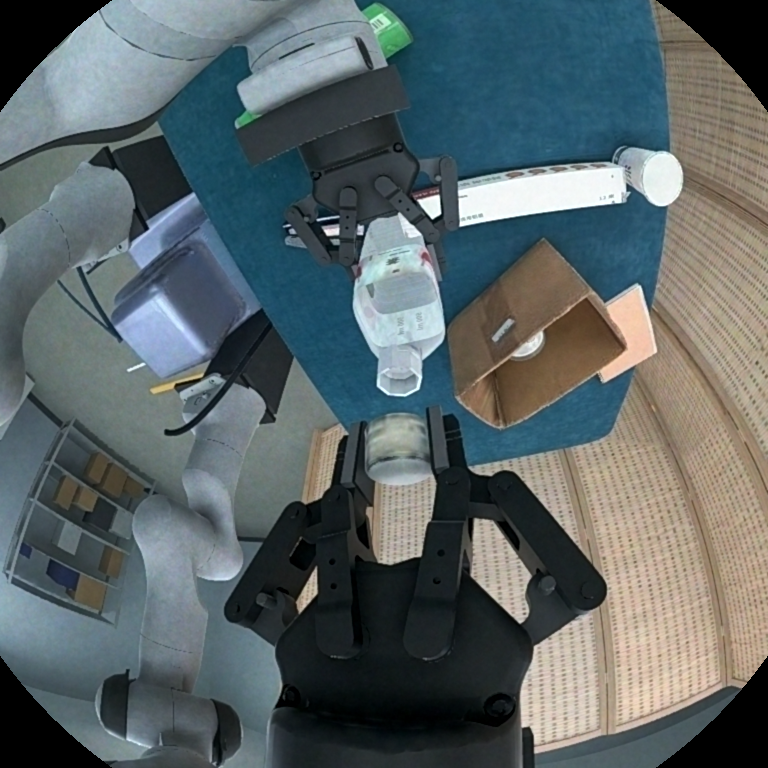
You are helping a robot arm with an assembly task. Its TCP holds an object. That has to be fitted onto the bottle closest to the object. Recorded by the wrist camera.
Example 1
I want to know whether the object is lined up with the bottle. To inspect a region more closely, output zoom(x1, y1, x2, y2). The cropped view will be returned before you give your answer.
zoom(320, 320, 500, 500)
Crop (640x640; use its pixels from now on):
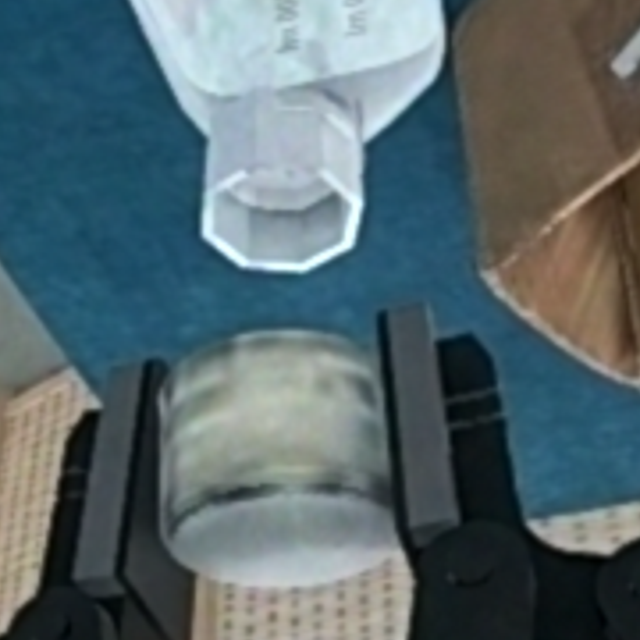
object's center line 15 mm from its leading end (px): [285, 498]
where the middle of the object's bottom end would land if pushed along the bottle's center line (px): [279, 191]
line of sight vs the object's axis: 58 deg
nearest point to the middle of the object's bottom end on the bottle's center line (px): [281, 424]
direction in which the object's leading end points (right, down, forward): [-0.02, -0.76, 0.65]
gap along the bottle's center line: 38.9 mm
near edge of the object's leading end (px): [280, 328]
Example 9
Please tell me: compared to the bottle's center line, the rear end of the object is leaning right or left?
right
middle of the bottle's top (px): [281, 219]
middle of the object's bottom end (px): [280, 399]
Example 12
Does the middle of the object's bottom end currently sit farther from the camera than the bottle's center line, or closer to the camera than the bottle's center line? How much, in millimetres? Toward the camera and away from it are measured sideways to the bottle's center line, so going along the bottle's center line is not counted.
6.3 mm closer
